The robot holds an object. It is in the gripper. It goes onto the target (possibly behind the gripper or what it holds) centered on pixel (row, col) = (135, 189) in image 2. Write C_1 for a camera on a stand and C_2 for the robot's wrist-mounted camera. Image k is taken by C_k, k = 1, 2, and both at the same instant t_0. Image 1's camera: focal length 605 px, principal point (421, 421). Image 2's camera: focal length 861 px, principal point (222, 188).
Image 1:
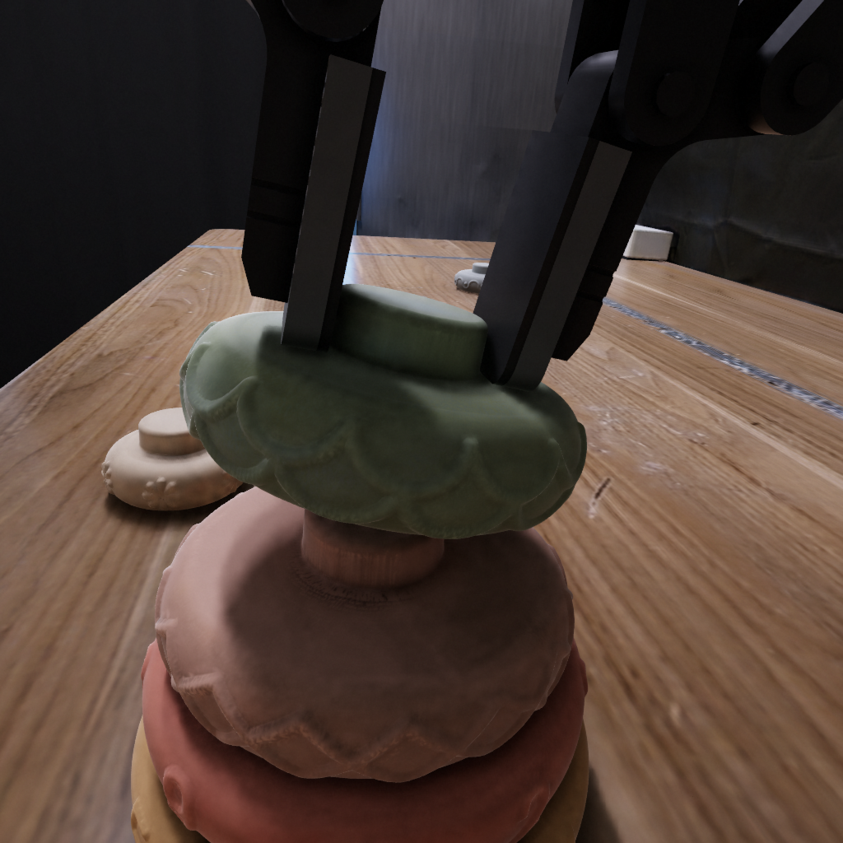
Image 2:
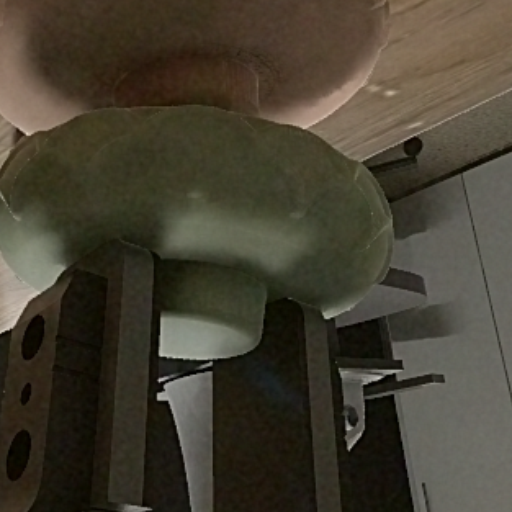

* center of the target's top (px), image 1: (375, 503)
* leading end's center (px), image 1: (378, 449)
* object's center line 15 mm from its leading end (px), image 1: (398, 368)
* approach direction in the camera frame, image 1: [-0.07, 0.92, 0.39]
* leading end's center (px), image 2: (195, 192)
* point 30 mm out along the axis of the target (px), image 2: (206, 298)
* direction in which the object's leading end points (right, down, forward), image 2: [0.07, -0.90, 0.44]
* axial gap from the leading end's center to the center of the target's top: 11 mm
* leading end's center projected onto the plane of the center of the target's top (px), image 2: (189, 134)
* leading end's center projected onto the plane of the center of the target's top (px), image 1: (376, 503)

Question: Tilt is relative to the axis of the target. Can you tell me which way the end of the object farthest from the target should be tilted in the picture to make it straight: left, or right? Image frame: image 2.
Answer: Right

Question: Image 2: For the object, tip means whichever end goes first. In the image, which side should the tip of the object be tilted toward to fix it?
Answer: Left

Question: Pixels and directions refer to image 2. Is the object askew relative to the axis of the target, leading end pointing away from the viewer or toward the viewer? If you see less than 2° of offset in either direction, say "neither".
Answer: away

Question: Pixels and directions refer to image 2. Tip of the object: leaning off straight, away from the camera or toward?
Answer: Away

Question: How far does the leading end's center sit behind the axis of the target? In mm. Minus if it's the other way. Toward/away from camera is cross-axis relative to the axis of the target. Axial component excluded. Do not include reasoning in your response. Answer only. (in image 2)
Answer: 0

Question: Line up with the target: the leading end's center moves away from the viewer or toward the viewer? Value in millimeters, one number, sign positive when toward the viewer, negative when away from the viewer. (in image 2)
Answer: 0

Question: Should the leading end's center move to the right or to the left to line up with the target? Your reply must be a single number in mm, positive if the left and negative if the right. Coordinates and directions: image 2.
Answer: 0

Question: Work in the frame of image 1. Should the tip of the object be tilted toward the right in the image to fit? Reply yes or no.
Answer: yes

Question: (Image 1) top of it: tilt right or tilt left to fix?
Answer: left
